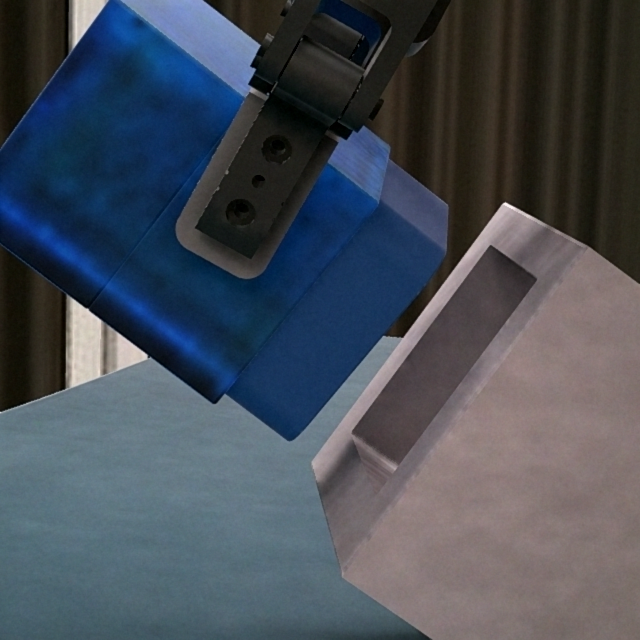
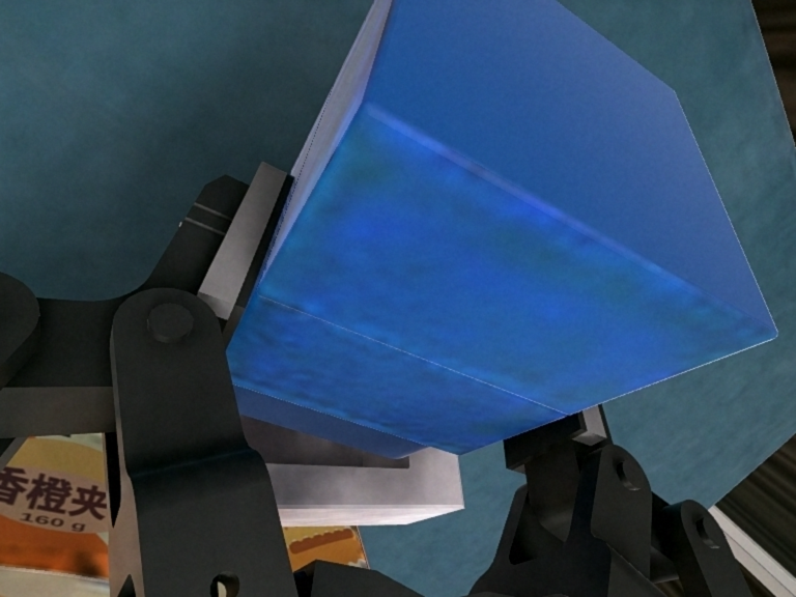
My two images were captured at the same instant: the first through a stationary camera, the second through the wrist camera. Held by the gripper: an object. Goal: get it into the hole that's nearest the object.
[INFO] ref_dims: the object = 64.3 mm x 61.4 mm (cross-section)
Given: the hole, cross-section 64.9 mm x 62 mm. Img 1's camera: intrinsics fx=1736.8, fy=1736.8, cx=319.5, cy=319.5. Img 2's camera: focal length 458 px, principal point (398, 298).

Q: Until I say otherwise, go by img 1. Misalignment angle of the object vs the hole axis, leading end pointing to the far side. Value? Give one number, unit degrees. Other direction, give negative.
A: -1.4
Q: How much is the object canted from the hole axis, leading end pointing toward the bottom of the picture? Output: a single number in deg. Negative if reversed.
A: +1.7
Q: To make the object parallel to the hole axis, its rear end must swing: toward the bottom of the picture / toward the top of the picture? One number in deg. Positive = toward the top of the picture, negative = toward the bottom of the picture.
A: -1.7
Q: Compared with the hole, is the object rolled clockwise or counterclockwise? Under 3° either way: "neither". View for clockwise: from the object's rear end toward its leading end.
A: Clockwise
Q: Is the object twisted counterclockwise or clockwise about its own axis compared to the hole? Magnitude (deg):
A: Clockwise, 11.4°
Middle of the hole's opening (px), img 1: (436, 361)
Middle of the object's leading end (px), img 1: (372, 320)
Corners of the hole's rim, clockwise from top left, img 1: (490, 244), (538, 278), (375, 496), (350, 432)
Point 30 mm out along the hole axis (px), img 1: (338, 291)
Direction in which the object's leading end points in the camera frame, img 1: [0.79, 0.60, 0.13]
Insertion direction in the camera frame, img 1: [0.80, 0.57, 0.15]
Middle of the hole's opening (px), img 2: (316, 368)
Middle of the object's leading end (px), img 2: (338, 341)
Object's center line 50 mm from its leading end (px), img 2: (426, 252)
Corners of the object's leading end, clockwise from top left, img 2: (269, 228), (430, 299), (414, 466), (200, 403)
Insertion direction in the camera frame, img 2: [-0.46, 0.49, 0.74]
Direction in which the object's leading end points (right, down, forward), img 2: [-0.48, 0.46, 0.74]
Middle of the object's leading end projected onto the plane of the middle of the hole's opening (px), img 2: (317, 365)
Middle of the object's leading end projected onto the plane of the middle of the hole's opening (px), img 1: (434, 364)
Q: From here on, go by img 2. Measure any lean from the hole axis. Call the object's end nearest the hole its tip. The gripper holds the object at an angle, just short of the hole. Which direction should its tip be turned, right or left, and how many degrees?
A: Right, 1.7 degrees
